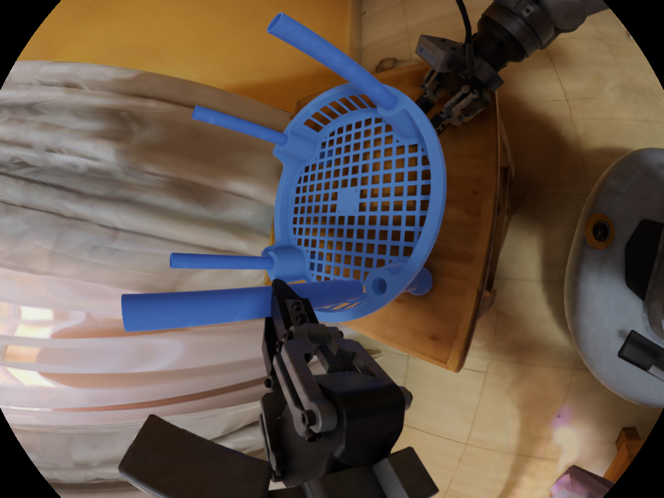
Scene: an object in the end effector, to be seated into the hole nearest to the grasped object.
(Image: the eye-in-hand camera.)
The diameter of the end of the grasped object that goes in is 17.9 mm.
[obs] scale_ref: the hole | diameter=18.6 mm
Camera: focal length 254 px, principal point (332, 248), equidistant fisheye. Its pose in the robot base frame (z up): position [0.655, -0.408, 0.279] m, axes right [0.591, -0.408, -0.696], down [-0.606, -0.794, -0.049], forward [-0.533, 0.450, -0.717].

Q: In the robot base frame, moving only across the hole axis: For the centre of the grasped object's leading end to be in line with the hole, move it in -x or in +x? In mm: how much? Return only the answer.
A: 4 mm -x
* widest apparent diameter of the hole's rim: 18 px
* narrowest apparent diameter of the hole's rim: 15 px
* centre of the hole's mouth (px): (379, 286)
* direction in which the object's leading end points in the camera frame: [0.74, 0.01, 0.67]
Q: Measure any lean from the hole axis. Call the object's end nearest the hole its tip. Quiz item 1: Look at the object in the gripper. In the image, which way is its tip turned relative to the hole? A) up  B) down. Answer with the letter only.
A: A
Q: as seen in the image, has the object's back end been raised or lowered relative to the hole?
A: it's been lowered.
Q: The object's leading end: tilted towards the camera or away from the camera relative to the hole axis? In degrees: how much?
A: 4° towards
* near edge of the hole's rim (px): (386, 285)
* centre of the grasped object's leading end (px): (356, 289)
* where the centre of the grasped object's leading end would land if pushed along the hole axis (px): (383, 285)
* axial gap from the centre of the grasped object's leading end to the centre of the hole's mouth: 45 mm
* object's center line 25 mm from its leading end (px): (336, 292)
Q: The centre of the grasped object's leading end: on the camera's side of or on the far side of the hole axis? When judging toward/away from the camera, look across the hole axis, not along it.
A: camera's side
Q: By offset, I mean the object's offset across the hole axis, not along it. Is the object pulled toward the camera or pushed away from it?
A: pulled
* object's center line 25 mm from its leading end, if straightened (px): (337, 291)
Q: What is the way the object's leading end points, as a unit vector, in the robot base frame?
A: [0.08, -0.01, -1.00]
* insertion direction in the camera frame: [0.70, 0.05, 0.72]
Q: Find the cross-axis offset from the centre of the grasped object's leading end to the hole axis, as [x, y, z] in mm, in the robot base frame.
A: [-4.5, 2.4, 0.0]
